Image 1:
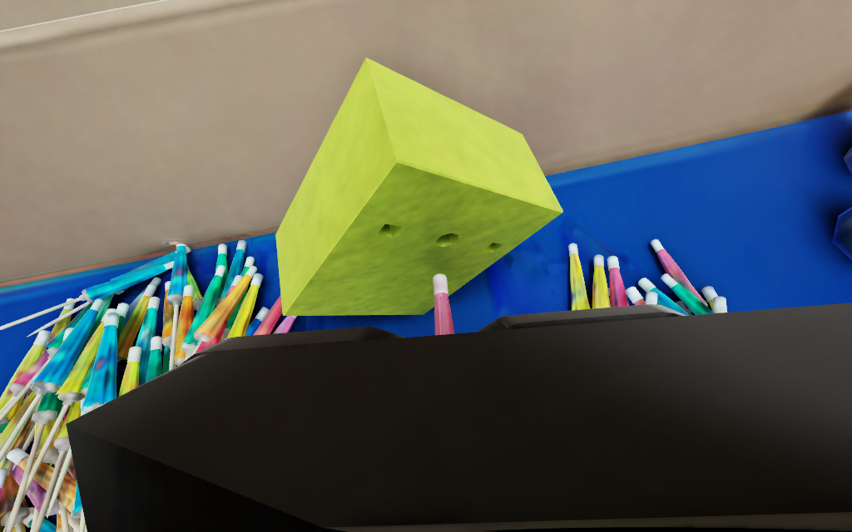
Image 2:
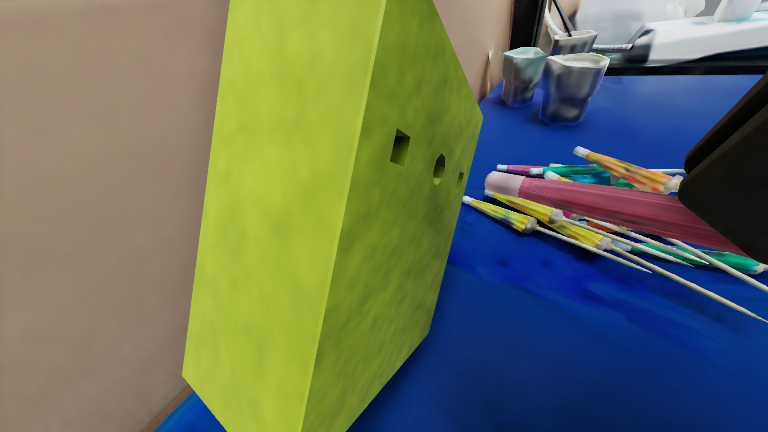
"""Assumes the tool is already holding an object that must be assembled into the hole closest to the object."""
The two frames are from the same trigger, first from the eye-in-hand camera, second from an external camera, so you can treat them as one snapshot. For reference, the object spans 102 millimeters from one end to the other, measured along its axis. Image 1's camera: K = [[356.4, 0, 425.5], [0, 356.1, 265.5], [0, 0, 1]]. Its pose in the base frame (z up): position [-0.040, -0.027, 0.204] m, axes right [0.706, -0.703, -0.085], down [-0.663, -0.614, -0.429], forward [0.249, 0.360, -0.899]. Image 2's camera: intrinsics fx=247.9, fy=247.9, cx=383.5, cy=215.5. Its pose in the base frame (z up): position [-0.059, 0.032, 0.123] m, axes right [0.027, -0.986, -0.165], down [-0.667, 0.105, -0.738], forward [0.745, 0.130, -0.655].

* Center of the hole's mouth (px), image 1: [446, 240]
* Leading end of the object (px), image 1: [439, 275]
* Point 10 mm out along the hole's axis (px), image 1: [454, 261]
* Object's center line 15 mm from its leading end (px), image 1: [442, 313]
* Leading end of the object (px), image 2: [487, 180]
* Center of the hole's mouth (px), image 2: [439, 169]
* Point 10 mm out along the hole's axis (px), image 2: [472, 174]
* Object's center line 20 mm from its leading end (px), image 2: [586, 200]
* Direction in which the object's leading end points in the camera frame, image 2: [-0.71, -0.29, 0.65]
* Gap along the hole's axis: 16 mm
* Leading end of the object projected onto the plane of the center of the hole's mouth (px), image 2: [429, 171]
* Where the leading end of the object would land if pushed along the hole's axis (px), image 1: [428, 240]
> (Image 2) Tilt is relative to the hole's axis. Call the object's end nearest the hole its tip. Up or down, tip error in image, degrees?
Up 2°
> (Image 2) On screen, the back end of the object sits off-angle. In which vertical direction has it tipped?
Down
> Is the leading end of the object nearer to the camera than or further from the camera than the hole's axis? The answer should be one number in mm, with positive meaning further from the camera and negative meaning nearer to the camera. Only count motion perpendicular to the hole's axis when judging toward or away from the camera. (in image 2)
-8
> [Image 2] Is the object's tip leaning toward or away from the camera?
It's leaning away from the camera.
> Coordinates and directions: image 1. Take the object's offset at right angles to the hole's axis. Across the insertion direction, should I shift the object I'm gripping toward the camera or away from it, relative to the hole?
I should shift it away from the camera.
